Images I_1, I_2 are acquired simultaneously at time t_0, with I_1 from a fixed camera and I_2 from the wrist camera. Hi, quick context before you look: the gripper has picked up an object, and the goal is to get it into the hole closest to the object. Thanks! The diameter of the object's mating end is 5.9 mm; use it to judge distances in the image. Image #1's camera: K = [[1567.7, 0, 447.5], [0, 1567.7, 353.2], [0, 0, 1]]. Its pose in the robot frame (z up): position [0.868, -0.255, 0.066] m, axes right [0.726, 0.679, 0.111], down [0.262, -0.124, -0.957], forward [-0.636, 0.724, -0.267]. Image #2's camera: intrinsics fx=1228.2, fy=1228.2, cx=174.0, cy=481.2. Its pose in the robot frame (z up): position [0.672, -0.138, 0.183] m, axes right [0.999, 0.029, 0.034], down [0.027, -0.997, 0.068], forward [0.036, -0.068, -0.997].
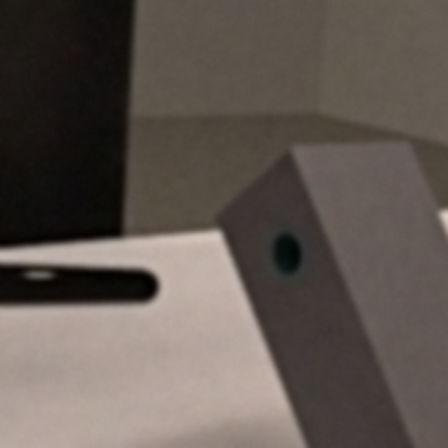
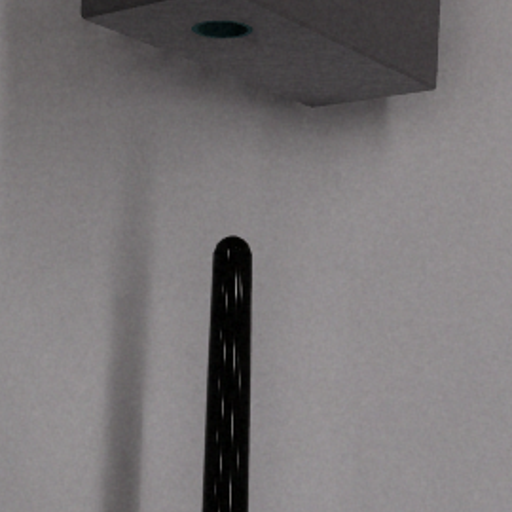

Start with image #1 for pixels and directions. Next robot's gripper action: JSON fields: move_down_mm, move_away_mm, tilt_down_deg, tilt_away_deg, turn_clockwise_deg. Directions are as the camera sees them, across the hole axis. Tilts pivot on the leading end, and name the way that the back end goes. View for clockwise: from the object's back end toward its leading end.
{"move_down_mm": -2.8, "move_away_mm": 1.8, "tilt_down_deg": 6, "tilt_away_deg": 2, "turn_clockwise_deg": 0}
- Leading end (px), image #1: [156, 286]
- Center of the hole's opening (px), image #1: [286, 254]
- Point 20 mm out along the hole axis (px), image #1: [188, 264]
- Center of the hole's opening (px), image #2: [222, 29]
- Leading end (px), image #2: [233, 236]
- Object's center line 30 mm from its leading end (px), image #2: [227, 448]
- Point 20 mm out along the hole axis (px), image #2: [217, 177]
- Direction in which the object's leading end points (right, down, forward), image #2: [0.03, -1.00, 0.04]
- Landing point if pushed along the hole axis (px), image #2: [239, 35]
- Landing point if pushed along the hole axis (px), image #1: [296, 270]
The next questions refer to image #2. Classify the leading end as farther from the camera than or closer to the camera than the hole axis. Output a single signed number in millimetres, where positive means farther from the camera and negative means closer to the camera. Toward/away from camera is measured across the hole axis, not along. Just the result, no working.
+2.3
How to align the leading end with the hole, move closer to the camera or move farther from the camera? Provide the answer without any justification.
Closer
